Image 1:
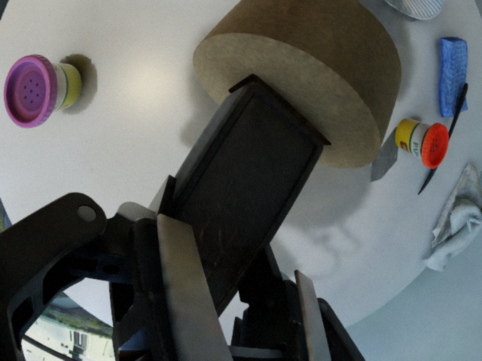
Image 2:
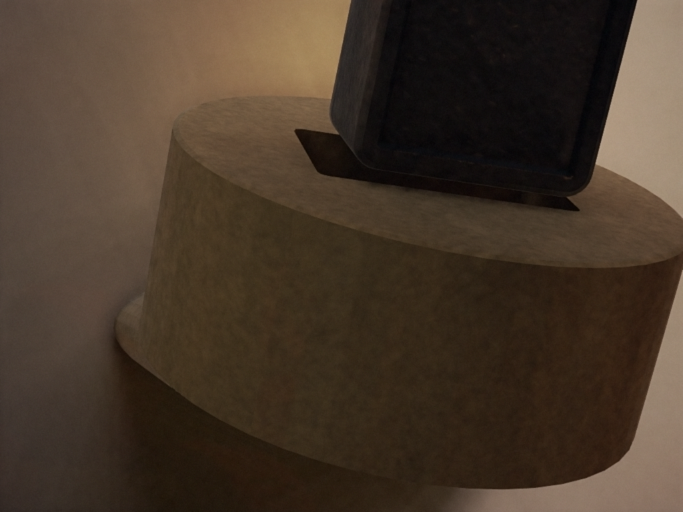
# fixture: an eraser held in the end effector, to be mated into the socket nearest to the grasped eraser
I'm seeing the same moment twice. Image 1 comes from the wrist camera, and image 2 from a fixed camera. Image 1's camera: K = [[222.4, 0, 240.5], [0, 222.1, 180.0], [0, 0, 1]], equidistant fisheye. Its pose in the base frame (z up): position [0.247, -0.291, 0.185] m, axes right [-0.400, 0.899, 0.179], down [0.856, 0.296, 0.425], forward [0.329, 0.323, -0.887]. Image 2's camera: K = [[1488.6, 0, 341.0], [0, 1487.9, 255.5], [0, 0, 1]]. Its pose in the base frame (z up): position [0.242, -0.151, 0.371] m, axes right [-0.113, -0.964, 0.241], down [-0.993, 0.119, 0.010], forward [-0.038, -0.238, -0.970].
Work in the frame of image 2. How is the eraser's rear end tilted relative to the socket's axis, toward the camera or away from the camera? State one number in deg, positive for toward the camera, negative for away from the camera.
-1
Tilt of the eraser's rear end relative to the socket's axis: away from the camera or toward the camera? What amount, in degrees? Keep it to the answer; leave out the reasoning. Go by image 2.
away, 1°
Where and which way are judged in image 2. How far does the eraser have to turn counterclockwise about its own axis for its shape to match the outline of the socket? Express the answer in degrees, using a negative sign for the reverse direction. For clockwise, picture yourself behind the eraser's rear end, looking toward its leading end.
0
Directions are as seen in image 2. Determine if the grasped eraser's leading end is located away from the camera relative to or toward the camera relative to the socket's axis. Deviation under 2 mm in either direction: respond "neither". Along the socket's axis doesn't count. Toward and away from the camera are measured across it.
toward
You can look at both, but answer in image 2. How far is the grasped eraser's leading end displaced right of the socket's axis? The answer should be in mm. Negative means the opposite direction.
+3.8
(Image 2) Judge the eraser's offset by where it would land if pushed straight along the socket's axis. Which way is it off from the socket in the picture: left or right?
Right
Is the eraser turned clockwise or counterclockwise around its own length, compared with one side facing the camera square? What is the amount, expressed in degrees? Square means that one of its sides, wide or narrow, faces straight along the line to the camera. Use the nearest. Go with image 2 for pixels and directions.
counterclockwise, 18°
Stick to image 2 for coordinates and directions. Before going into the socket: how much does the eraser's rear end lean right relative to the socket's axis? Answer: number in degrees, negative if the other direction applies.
0
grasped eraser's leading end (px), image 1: (278, 115)
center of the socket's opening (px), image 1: (278, 115)
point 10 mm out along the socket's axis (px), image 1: (269, 130)
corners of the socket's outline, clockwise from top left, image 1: (226, 90), (253, 72), (332, 145), (294, 144)
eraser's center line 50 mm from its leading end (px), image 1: (225, 200)
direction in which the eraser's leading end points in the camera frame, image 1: [0.52, -0.85, 0.05]
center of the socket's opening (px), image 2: (432, 168)
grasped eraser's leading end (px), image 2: (452, 165)
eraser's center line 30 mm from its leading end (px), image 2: (484, 23)
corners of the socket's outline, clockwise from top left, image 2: (291, 127), (531, 163), (582, 212), (318, 174)
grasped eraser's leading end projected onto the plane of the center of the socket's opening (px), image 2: (449, 177)
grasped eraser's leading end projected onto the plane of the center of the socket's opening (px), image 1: (280, 111)
